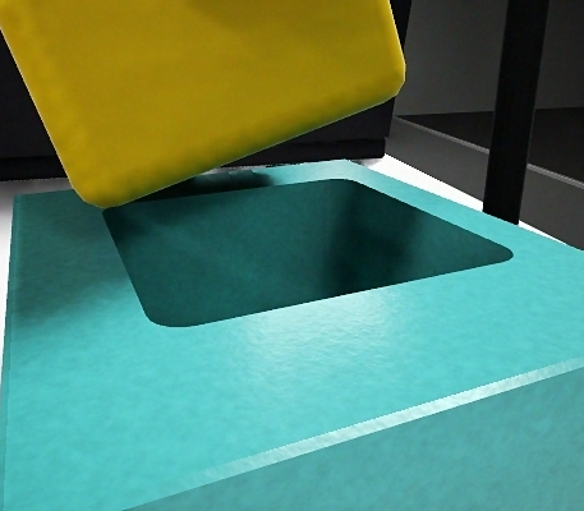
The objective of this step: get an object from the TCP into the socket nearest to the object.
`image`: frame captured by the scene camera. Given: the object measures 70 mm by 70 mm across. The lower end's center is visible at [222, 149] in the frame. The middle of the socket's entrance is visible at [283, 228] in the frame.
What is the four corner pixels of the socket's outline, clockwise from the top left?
[99, 207], [346, 176], [528, 256], [154, 334]

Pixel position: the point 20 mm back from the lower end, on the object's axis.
[192, 67]

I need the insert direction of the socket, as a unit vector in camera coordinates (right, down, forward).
[0.02, 0.93, 0.37]

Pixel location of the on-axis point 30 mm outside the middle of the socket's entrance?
[280, 87]

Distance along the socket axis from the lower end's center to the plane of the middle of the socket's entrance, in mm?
14.0 mm

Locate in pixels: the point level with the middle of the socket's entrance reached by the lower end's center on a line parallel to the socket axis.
[225, 205]

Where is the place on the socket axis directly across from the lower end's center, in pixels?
[282, 165]

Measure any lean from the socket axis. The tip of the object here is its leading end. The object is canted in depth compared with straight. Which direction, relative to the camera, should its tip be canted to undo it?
Away from the camera

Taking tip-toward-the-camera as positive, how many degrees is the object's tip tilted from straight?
4 degrees

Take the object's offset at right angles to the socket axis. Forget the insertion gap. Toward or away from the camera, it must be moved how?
Toward the camera

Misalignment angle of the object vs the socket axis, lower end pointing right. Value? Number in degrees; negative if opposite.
+17

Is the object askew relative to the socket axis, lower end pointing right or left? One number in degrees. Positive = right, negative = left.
+17

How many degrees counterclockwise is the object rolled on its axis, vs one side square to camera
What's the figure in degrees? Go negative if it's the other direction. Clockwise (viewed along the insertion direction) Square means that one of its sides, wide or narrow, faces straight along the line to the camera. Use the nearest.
+14
